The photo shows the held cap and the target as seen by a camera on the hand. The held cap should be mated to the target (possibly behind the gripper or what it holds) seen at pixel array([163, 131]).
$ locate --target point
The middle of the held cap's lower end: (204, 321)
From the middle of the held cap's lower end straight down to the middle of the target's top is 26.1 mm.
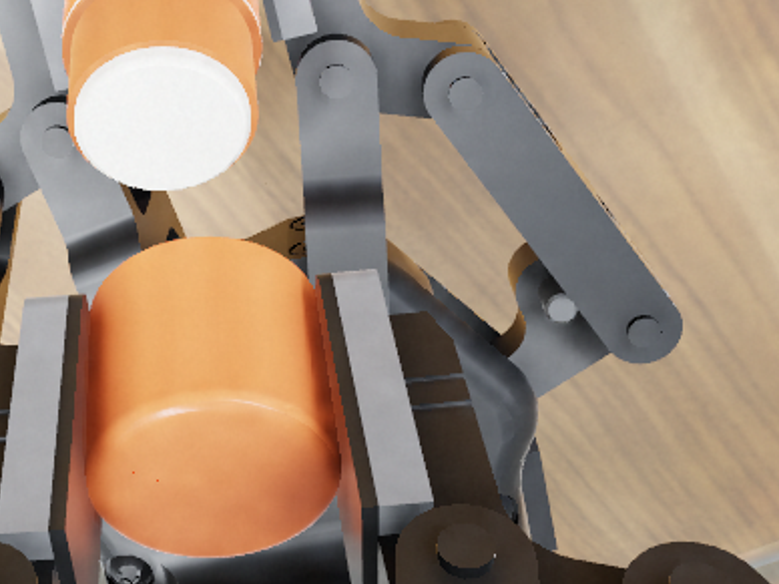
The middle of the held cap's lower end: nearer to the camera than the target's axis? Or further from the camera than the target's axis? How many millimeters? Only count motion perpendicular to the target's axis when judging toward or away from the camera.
further, 7.8 mm
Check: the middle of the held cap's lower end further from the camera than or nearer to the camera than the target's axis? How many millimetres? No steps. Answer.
further, 7.8 mm
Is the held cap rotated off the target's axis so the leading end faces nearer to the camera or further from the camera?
further
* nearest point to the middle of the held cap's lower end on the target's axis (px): (167, 277)
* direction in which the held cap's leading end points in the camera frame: [-0.02, -0.66, 0.75]
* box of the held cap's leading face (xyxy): [89, 235, 319, 399]
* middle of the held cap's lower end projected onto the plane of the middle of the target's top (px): (196, 174)
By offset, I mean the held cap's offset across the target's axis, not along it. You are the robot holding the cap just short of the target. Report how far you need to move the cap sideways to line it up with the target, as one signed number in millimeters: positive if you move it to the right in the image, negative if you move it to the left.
-4.1 mm
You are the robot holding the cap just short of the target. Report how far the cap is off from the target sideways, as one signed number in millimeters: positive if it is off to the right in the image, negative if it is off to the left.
+4.1 mm
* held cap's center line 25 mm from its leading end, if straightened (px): (213, 498)
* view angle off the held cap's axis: 45.2°
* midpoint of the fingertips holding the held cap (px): (207, 380)
